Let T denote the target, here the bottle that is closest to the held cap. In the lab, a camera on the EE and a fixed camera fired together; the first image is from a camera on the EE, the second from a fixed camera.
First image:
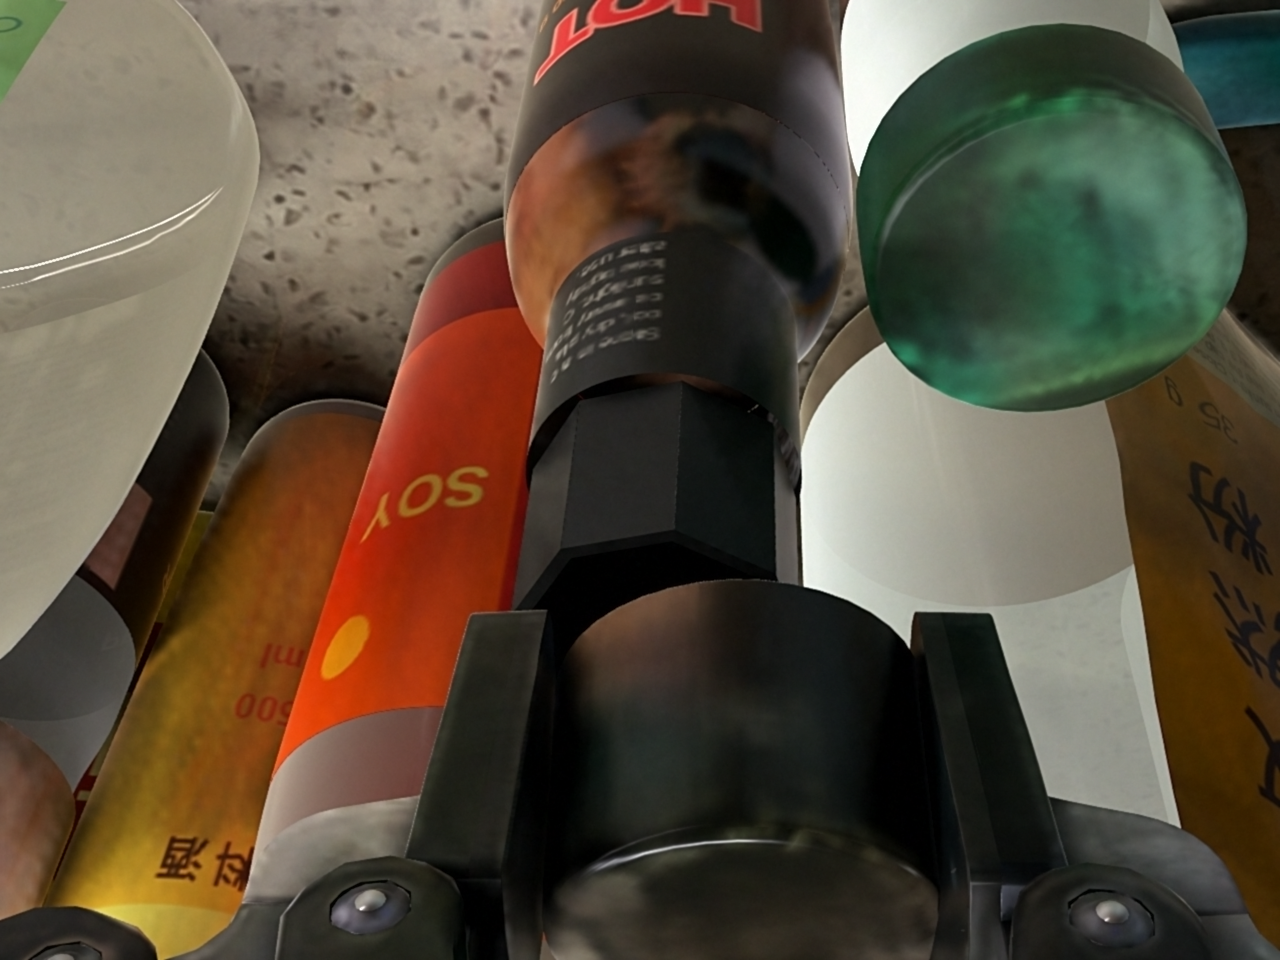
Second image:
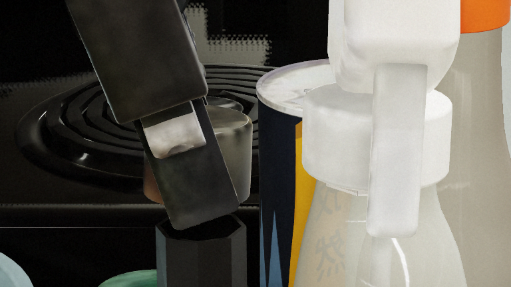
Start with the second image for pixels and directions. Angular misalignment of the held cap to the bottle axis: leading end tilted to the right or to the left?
Left
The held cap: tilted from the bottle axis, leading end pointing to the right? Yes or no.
No
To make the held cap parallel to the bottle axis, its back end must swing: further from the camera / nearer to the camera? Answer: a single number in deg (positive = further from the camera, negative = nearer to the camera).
-1
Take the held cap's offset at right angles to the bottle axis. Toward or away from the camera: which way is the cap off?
Away from the camera
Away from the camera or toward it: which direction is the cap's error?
Away from the camera.
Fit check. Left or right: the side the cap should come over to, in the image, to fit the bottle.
Right
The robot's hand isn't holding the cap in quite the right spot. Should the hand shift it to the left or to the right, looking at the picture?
It should shift it to the right.
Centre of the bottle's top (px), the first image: (655, 632)
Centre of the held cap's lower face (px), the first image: (737, 694)
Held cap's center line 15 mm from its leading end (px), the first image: (740, 837)
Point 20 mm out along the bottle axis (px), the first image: (644, 803)
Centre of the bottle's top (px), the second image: (200, 225)
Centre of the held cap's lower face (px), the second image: (196, 193)
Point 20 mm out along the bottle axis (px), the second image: (198, 165)
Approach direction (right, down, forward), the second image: [0.01, 0.95, 0.32]
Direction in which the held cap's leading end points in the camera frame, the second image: [-0.06, 0.95, 0.30]
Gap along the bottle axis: 7.9 mm
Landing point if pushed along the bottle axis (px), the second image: (196, 216)
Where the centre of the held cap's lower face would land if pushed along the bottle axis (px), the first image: (738, 630)
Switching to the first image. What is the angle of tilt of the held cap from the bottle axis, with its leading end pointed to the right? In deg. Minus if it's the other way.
-1
